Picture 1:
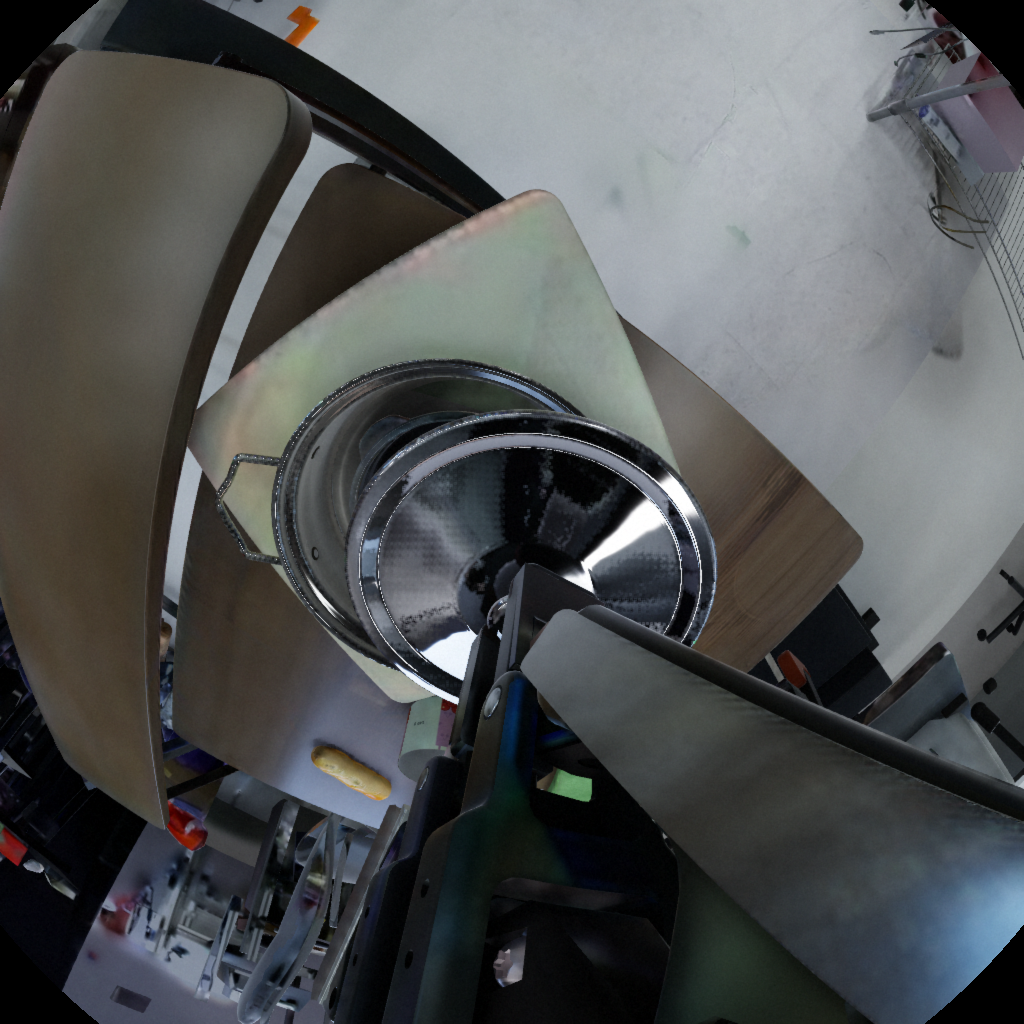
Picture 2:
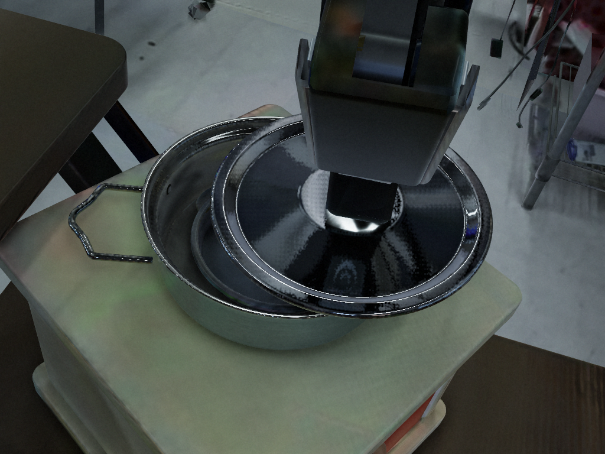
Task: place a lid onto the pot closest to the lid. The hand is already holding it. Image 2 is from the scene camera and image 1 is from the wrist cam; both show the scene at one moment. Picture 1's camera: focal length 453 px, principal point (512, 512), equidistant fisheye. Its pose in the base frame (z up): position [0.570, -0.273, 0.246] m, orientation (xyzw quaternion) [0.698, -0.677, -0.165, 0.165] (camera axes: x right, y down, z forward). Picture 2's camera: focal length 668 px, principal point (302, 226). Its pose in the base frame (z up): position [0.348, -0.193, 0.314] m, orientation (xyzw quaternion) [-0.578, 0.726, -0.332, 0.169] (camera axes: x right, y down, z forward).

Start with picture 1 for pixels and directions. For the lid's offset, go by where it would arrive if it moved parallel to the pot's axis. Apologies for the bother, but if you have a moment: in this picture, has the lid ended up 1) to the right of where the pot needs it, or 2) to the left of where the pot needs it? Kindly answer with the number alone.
1
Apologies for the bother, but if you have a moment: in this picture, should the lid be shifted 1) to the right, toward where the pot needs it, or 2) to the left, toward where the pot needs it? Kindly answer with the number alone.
2
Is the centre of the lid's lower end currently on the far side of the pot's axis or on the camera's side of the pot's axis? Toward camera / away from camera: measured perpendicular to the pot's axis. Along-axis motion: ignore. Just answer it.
far side
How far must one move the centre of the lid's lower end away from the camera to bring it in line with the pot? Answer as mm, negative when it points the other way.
-7.3
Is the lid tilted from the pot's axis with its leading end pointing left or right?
right
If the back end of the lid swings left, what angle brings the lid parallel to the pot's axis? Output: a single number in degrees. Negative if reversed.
-5
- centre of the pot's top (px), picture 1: (445, 553)
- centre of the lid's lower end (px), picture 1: (527, 595)
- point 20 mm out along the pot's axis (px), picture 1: (434, 601)
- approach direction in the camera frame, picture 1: [0.01, -0.45, 0.89]
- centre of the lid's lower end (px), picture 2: (350, 204)
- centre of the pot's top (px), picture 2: (283, 203)
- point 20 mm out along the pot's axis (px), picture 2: (291, 161)
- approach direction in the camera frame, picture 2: [-0.14, 0.68, 0.72]
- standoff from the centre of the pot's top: 5.1 mm
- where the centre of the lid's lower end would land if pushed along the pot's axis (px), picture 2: (348, 214)
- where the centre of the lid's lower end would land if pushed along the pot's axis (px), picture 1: (527, 584)
